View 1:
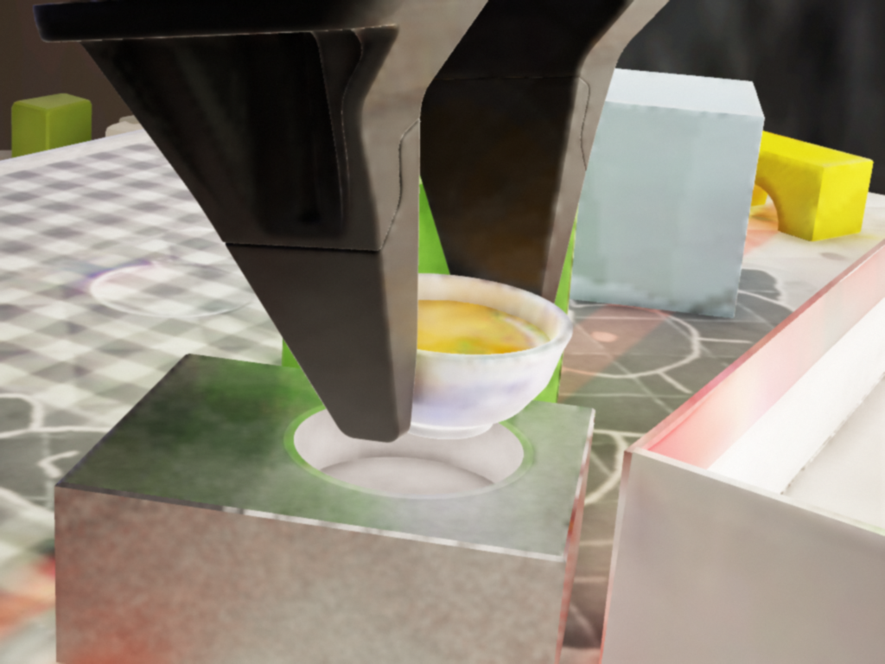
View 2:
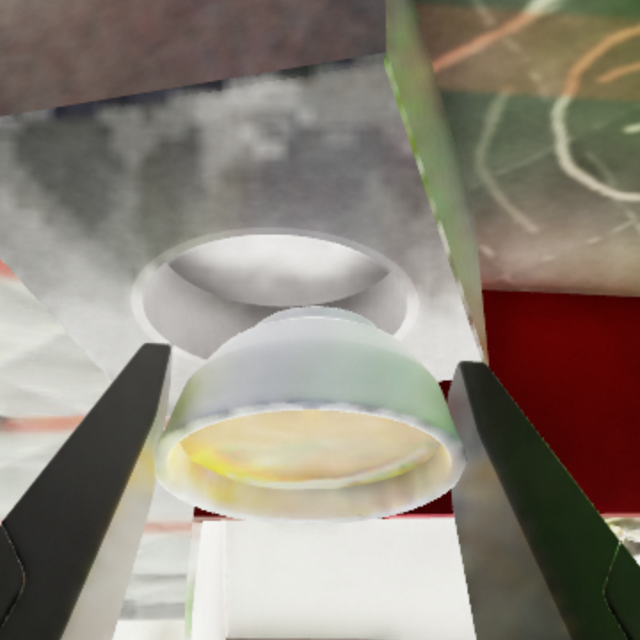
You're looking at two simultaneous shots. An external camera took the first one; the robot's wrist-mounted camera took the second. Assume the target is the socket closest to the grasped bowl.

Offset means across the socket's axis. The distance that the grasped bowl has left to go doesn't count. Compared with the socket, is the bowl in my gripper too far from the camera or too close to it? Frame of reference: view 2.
It's too far from the camera.
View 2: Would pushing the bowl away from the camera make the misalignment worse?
Yes
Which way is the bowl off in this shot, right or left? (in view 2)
It's off to the right.
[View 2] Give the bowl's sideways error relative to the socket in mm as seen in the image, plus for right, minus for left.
+6.0 mm
